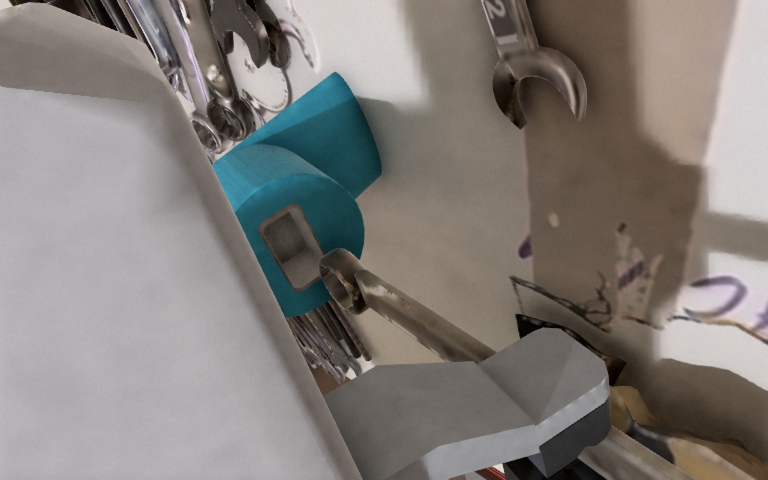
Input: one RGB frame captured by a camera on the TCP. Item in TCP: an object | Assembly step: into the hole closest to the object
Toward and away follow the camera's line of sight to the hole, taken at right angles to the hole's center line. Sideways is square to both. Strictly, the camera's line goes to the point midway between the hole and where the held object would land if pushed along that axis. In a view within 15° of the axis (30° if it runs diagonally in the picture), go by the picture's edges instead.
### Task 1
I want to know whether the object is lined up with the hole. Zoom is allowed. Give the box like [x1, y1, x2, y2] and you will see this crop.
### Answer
[220, 150, 550, 480]
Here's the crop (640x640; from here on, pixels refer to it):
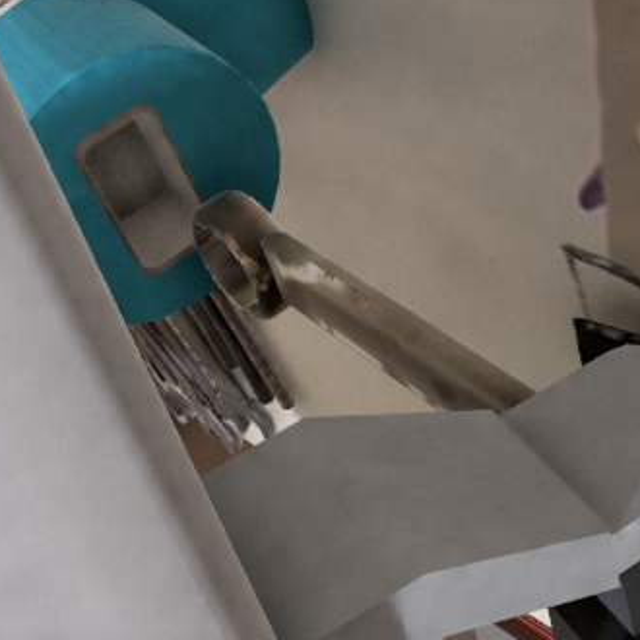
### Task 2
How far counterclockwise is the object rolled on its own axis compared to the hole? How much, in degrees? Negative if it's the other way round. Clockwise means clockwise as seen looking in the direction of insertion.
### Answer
-4
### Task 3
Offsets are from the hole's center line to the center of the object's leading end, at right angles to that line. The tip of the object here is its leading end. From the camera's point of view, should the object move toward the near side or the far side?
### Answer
Toward the near side.
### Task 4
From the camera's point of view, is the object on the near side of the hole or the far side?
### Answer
The far side.
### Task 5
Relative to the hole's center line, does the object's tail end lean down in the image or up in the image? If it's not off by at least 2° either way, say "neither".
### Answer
Up
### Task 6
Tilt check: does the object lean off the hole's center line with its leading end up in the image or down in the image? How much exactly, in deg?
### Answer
Down, 7°
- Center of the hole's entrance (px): (148, 192)
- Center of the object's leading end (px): (212, 234)
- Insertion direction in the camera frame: [-0.50, -0.37, 0.78]
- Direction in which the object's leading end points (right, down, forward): [-0.58, -0.28, 0.77]
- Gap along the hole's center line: 2.3 mm
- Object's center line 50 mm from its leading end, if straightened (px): (367, 384)
